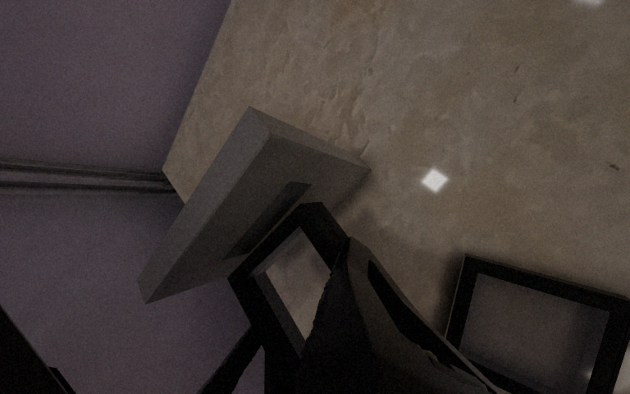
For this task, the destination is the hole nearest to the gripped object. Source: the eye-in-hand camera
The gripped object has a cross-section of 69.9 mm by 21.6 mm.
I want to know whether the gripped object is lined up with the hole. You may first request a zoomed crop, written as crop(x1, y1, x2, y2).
crop(160, 120, 360, 320)
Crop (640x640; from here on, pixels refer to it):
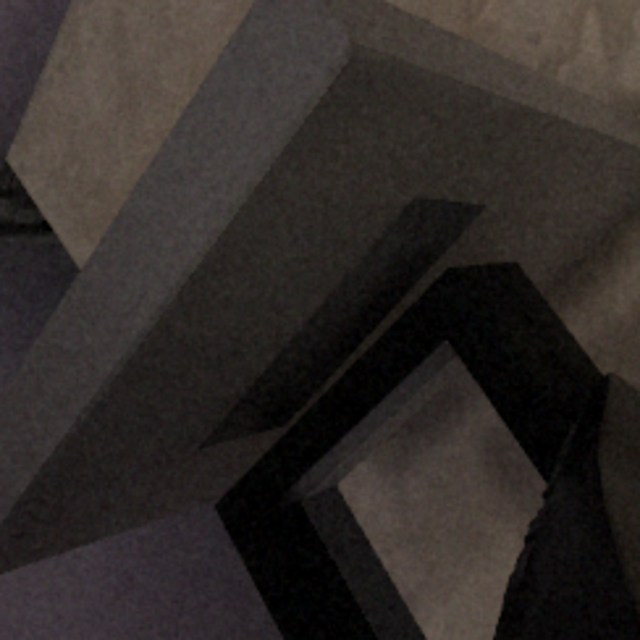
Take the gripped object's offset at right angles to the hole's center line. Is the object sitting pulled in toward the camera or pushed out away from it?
Pulled in toward the camera, 2.7 mm.
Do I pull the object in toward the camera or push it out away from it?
Push it out away from the camera, 2.7 mm.
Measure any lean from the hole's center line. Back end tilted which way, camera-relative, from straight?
Away from the camera.
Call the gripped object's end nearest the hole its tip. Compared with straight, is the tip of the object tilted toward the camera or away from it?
The tip is tilted 3° toward the camera.
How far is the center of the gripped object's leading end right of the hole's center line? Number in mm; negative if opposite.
-2.1
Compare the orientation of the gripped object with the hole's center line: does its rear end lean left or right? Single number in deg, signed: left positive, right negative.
0
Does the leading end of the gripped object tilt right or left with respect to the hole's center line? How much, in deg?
0 degrees
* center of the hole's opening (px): (338, 330)
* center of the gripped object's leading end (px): (359, 386)
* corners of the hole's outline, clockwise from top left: (413, 196), (488, 205), (284, 426), (196, 450)
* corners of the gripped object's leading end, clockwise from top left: (448, 263), (517, 259), (296, 472), (211, 505)
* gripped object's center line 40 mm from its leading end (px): (485, 587)
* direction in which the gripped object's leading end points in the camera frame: [-0.57, -0.76, 0.31]
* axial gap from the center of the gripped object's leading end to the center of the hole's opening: 12.3 mm
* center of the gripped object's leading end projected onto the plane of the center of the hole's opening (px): (325, 332)
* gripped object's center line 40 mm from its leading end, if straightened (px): (485, 587)
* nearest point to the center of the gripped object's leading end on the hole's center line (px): (371, 383)
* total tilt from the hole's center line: 3 degrees
